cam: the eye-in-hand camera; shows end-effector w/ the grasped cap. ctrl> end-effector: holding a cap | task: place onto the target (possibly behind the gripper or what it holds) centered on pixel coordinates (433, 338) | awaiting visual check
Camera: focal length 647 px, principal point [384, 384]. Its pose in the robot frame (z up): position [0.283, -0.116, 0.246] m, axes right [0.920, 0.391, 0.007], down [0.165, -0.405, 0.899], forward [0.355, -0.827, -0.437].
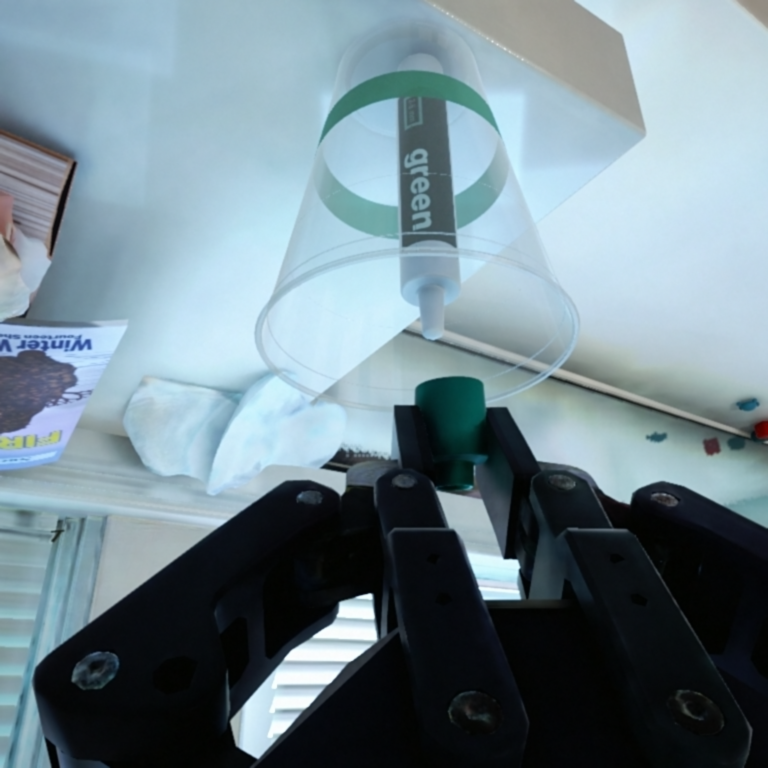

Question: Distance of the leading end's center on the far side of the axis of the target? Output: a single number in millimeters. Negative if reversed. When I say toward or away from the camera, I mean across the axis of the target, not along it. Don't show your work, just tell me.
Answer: -4.3
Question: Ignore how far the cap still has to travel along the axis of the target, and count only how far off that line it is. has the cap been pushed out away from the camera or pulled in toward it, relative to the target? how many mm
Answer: pulled in toward the camera, 4.3 mm
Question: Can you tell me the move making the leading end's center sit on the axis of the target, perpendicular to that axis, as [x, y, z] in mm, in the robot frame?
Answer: [-1.1, -5.5, 0.0]
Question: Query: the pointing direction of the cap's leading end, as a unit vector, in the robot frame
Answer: [-0.05, 0.12, -0.99]
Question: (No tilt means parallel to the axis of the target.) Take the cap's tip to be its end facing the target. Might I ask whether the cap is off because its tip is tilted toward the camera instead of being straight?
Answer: Yes
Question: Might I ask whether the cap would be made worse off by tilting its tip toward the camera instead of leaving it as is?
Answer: Yes
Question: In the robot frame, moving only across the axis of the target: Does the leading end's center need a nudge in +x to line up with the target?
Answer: No
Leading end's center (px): [448, 385]
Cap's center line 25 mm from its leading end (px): [452, 479]
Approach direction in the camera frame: [-0.01, -0.90, 0.44]
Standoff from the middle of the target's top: 17.2 mm
